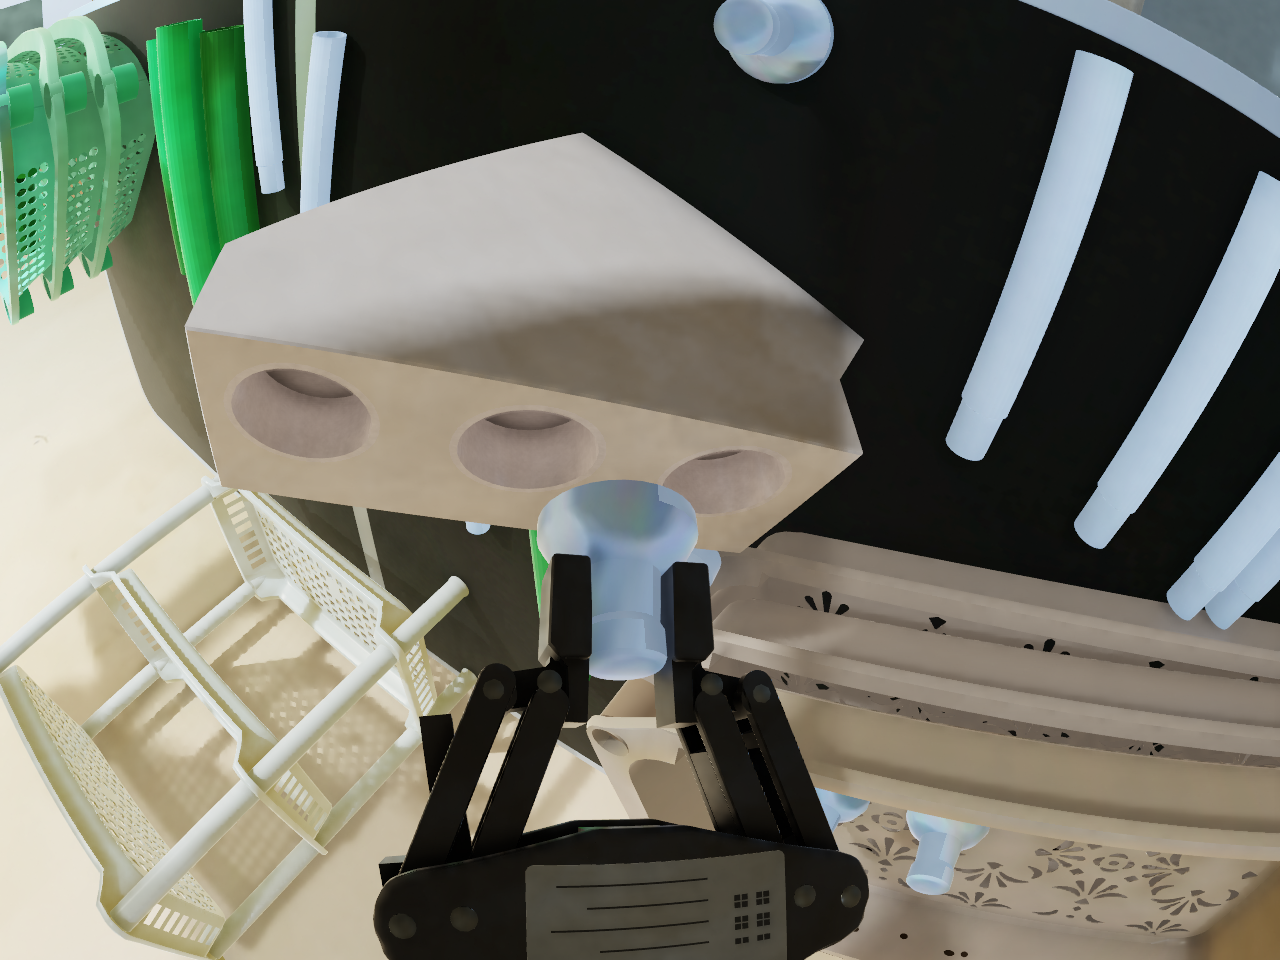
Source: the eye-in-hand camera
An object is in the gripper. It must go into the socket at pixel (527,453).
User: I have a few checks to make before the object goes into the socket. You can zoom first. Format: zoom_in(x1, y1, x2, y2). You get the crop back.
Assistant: zoom_in(240, 160, 770, 690)
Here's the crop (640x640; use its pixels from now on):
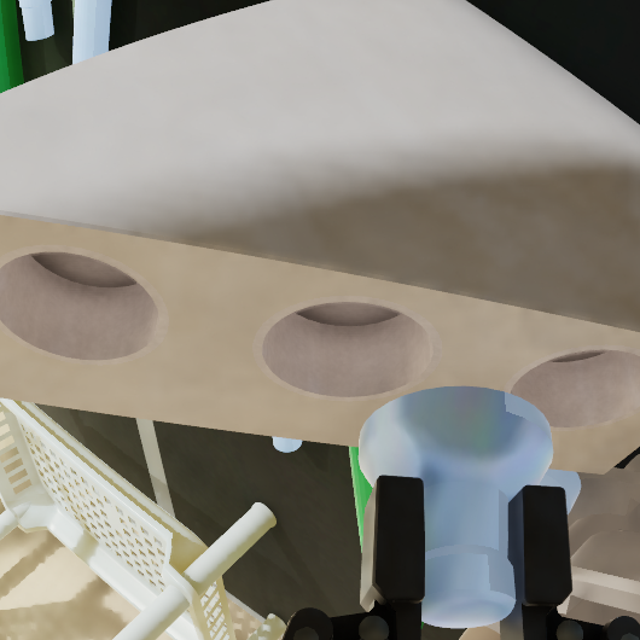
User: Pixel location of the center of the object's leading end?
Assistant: (455, 442)
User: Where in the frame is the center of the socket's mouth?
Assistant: (347, 353)
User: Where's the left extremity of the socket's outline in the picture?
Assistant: (263, 357)
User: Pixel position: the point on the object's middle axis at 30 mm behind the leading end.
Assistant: (462, 596)
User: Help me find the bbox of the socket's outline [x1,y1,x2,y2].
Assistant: [262, 302, 432, 396]
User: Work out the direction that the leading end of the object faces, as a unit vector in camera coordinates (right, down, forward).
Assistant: [-0.06, -0.81, 0.59]
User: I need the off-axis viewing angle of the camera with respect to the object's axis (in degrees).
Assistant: 58°
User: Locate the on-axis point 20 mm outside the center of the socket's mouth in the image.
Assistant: (347, 439)
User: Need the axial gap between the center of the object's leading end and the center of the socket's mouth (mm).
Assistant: 25.9 mm
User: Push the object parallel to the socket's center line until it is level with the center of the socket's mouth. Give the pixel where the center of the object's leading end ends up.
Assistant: (446, 326)
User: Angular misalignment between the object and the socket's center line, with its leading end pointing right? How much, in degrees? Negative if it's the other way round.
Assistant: 2
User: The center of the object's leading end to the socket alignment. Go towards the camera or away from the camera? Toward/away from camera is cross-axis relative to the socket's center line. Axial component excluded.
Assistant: Away
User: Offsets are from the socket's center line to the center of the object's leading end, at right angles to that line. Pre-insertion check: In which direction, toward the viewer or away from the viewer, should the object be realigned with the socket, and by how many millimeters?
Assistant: Away from the viewer, 8.6 mm
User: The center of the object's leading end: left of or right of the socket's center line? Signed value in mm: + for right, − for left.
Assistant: 20.4
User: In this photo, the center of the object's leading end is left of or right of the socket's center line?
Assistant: Right
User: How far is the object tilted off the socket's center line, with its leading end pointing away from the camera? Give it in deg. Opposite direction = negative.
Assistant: 5
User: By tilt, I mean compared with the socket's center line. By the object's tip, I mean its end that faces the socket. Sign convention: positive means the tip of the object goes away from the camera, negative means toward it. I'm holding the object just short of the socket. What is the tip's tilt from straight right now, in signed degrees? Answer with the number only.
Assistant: 5
